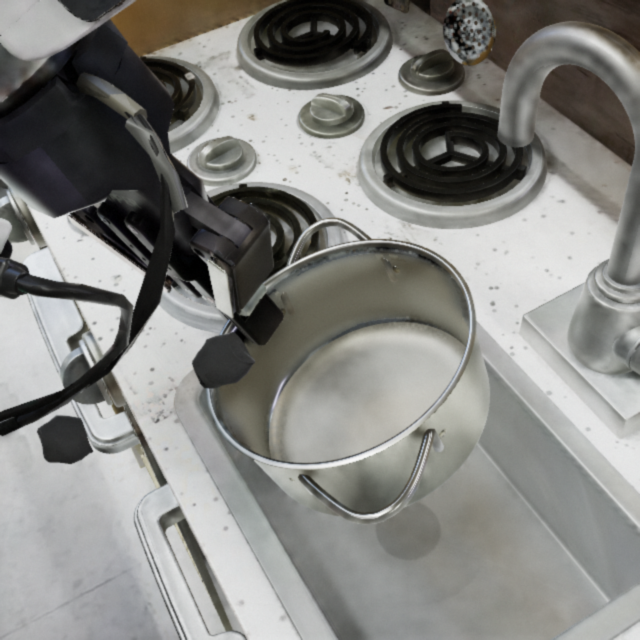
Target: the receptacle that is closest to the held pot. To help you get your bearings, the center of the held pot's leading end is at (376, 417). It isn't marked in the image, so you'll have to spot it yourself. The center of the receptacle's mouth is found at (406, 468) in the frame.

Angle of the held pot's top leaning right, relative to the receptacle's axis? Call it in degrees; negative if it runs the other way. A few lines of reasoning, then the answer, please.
Bottom at (376, 417)
50 mm back along its center line: (342, 357)
If it were straight, that would be at (372, 355)
The difference has a component of 30.3 px left
At about 2.18 px/mm, that's 30.3 / 2.18 = 13.9 mm
Its top leans asin(13.9 / 50) = 16° that way, so its bottom points right
Answer: -16
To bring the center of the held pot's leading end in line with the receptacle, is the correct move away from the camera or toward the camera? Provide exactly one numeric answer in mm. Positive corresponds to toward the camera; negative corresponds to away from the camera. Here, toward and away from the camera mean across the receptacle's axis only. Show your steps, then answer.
Bottom at (376, 417), receptacle at (406, 468)
Gap along the axis ≈ 48.5 mm
Pushed straight in, it lands at (380, 468)
Its miss has a component of 1.6 px away from the camera
Scale that way ≈ 1.6 px/mm
Offset = 1.6 / 1.6 = 1.0 mm
Answer: 1.0
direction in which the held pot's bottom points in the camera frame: [0.36, 0.63, 0.69]
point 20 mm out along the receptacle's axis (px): (406, 448)
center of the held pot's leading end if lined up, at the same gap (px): (405, 418)
